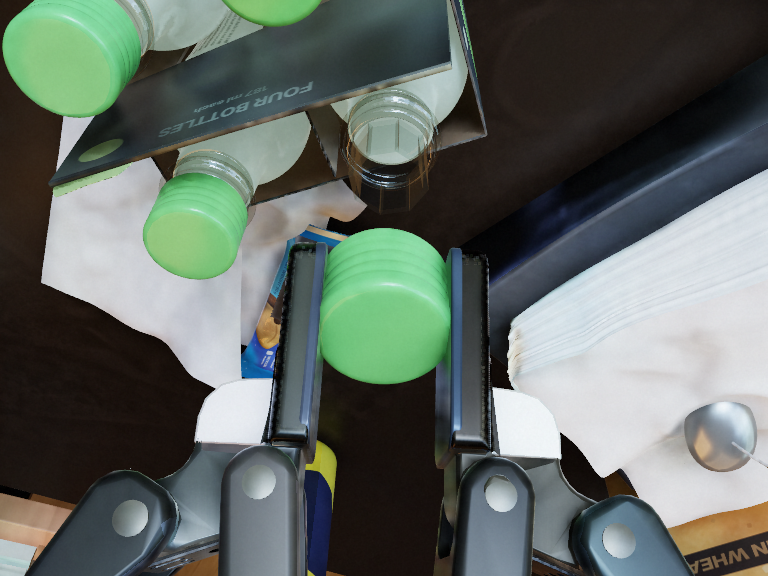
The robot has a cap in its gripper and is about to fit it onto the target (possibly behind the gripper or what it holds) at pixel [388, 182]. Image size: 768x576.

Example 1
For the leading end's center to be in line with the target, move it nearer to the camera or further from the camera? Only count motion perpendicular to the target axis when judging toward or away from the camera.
further
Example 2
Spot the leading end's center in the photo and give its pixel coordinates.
(384, 279)
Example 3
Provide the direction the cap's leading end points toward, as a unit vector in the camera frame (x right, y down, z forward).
[0.01, -0.62, 0.78]
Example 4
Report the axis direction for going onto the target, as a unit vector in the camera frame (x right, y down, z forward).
[0.03, -0.67, 0.75]
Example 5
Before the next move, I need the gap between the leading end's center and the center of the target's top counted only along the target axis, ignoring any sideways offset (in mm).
42.2 mm
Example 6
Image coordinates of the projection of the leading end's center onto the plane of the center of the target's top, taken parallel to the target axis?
(389, 166)
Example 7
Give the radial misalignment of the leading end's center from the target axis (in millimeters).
4.5 mm
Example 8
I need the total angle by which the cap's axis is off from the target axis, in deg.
4°
